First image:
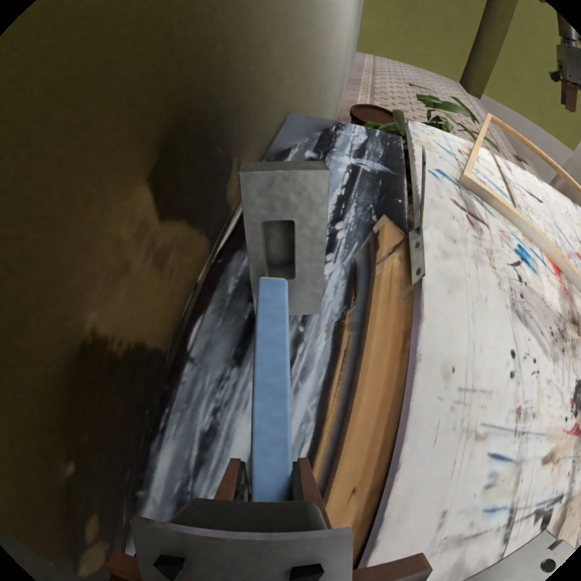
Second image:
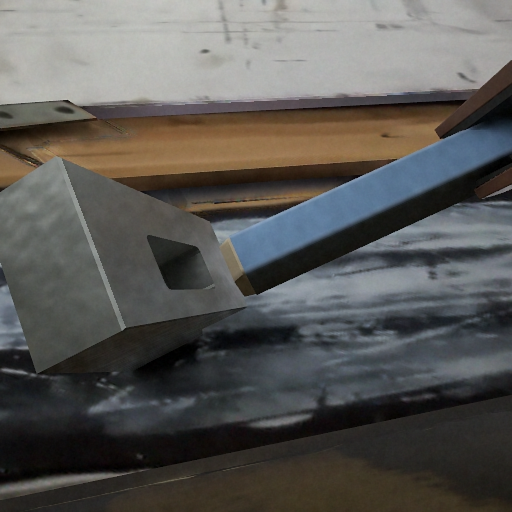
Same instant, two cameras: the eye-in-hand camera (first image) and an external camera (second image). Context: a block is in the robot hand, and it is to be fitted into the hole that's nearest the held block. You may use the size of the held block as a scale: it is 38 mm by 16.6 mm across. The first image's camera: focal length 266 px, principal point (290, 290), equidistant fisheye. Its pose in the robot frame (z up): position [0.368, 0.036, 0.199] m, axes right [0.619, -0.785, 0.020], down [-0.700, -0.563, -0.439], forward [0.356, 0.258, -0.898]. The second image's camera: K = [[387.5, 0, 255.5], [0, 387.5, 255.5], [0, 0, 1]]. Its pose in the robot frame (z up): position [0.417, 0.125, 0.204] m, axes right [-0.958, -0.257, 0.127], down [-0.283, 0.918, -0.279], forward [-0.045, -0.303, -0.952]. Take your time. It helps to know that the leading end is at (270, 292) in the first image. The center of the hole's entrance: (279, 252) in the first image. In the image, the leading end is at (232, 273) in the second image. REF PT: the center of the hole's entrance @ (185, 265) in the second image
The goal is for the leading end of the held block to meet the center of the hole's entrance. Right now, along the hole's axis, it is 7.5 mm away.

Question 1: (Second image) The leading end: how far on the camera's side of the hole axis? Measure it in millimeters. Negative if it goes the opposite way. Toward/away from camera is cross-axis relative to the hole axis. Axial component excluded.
-22.3

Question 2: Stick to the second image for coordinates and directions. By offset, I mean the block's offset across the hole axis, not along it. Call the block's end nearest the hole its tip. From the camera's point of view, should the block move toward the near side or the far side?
Toward the near side.

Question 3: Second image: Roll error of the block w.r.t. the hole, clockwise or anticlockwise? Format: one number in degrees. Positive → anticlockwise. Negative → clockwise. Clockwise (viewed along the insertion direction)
-8.2

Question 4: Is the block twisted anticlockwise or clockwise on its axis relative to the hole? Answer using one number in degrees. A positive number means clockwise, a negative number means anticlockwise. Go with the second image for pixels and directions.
8.2

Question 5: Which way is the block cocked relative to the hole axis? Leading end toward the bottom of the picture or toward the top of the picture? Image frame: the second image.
up

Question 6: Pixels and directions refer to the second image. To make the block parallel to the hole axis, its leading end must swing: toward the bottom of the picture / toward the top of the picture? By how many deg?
2.9° down

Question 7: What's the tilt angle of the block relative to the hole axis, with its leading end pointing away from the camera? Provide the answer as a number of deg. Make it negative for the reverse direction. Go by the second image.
-13.1

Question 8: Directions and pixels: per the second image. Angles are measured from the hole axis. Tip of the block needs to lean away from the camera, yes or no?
Yes

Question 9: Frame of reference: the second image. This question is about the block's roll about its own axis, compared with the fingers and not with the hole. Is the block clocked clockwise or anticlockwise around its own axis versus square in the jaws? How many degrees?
6.3° clockwise

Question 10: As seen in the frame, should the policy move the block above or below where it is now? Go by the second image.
Above

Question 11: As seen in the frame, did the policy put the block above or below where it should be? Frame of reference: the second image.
Below
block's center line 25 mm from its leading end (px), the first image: (270, 328)
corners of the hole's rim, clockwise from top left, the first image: (260, 220), (295, 219), (295, 279), (265, 280)
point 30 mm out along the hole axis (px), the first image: (278, 283)
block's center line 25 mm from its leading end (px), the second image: (288, 247)
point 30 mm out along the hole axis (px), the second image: (260, 225)
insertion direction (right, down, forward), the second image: [-0.87, 0.45, 0.20]
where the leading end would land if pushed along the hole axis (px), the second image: (216, 281)
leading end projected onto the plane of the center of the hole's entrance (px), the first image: (271, 285)
